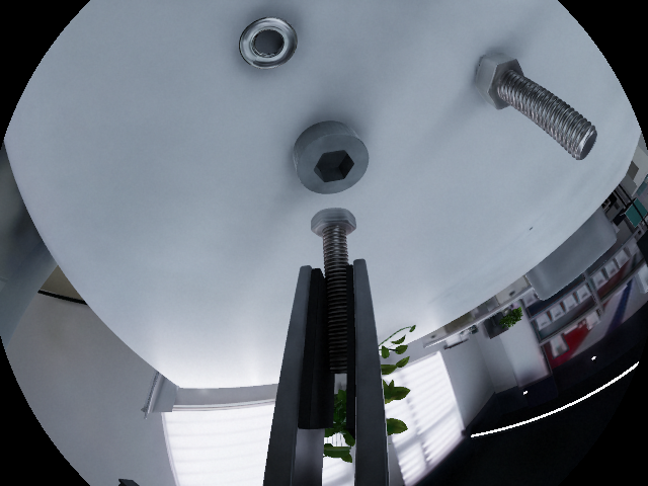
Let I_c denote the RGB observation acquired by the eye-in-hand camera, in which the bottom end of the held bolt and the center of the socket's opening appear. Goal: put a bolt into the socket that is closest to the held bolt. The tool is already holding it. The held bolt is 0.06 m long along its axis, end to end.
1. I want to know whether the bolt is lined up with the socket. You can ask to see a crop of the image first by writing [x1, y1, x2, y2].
[170, 90, 490, 410]
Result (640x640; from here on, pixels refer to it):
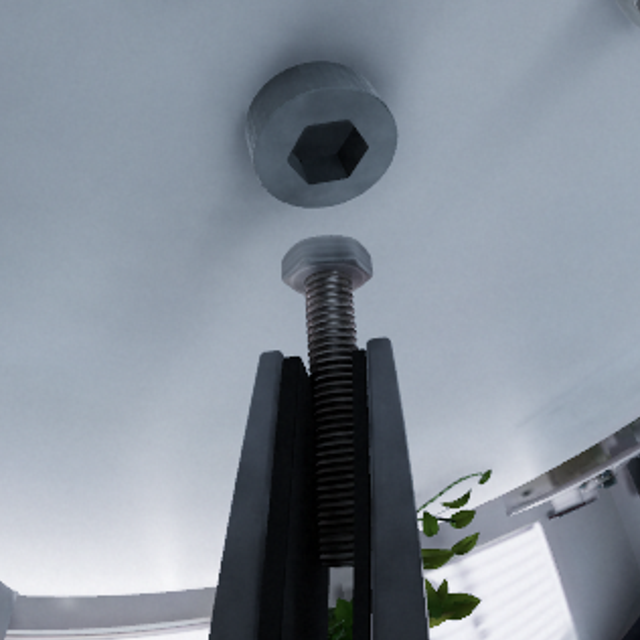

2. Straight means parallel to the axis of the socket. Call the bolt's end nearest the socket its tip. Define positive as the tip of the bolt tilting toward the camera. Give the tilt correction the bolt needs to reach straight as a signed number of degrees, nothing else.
-9

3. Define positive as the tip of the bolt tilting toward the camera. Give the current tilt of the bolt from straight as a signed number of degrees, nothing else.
9

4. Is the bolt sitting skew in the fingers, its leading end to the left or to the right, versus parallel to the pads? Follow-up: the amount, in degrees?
0 deg

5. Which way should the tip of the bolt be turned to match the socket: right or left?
Left

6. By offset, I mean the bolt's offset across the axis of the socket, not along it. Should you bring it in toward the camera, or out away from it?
In toward the camera

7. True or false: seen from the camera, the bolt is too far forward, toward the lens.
False

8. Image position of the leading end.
(326, 255)

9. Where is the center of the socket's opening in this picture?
(328, 153)

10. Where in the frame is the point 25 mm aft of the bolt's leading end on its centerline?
(334, 373)

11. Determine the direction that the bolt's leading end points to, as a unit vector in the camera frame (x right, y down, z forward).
[-0.05, -0.92, 0.39]

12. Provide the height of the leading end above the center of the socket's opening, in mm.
22.4 mm

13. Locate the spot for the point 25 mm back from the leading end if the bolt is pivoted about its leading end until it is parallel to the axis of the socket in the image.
(361, 359)

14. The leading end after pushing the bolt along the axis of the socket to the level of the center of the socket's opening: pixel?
(301, 187)

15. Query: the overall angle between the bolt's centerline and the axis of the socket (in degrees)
16 deg
